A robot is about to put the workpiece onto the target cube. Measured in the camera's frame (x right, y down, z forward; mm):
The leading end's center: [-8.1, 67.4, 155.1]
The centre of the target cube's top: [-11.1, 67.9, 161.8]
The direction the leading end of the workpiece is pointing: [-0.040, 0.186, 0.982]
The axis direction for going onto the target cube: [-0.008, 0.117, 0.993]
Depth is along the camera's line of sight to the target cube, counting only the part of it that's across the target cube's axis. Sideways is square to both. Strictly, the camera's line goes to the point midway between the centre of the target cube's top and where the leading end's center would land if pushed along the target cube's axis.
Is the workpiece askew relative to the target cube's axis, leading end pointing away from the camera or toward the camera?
Away
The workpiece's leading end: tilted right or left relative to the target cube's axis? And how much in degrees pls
Left, 1°
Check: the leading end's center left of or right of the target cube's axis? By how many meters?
Right, 0.0029 m
